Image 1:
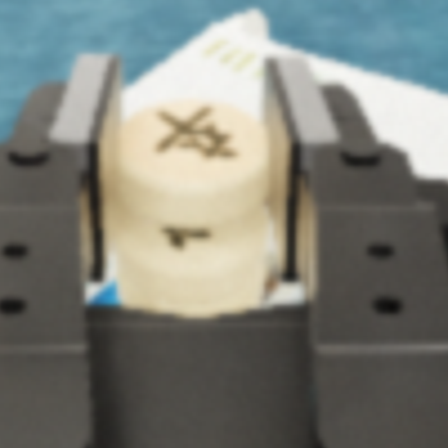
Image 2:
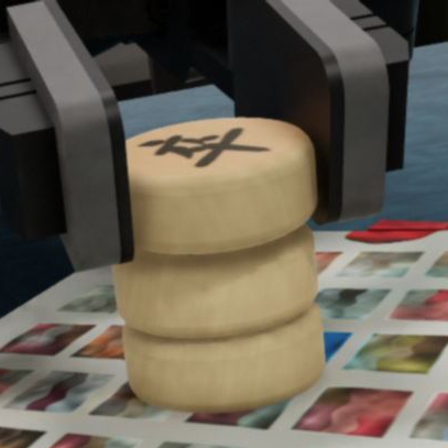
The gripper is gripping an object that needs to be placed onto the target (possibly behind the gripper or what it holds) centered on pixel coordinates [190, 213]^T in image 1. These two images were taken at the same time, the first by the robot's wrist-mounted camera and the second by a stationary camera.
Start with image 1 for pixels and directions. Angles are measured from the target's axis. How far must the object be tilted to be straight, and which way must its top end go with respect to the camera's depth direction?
6 degrees, top end toward the camera

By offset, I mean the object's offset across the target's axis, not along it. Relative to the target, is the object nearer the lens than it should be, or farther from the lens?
Farther

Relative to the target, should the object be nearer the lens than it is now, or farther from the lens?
Nearer

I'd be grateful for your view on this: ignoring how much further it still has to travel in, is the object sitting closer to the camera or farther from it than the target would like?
farther
